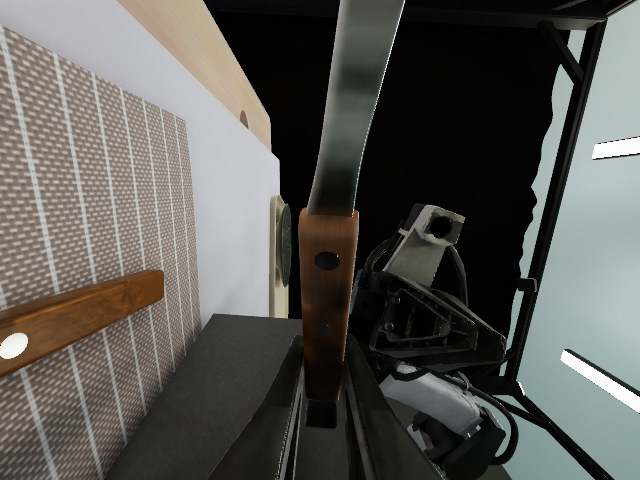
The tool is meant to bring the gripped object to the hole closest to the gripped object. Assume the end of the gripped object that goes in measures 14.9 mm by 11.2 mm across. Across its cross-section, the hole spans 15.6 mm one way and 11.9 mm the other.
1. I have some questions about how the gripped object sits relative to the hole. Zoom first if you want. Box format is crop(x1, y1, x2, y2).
crop(190, 260, 410, 480)
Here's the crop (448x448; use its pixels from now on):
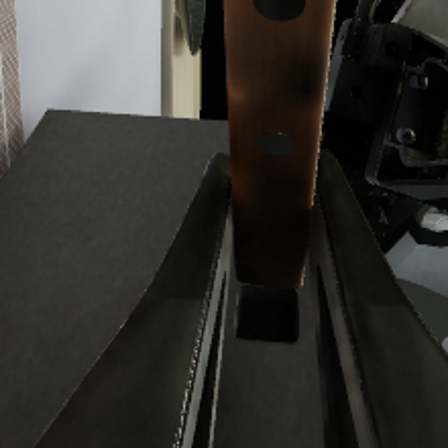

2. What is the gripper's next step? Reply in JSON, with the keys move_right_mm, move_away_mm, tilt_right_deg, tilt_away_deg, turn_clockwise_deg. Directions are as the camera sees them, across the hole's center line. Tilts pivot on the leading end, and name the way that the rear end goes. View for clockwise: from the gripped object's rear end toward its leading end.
{"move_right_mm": -0.1, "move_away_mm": -0.7, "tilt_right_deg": 0, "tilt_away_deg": 12, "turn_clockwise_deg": -2}

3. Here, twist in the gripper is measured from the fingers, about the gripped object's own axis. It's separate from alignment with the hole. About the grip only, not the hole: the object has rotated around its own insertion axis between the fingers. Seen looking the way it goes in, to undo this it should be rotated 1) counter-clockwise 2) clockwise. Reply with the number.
1

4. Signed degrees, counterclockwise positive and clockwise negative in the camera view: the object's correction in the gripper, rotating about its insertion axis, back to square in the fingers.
5°
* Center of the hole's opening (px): (266, 312)
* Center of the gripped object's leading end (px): (270, 262)
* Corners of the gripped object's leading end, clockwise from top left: (243, 234), (301, 242), (299, 293), (236, 285)
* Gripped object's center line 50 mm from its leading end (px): (278, 146)
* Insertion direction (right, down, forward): [-0.03, 0.90, 0.44]
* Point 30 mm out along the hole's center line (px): (271, 235)

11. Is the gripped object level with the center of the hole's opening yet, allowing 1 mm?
No
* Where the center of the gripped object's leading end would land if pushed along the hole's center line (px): (267, 309)
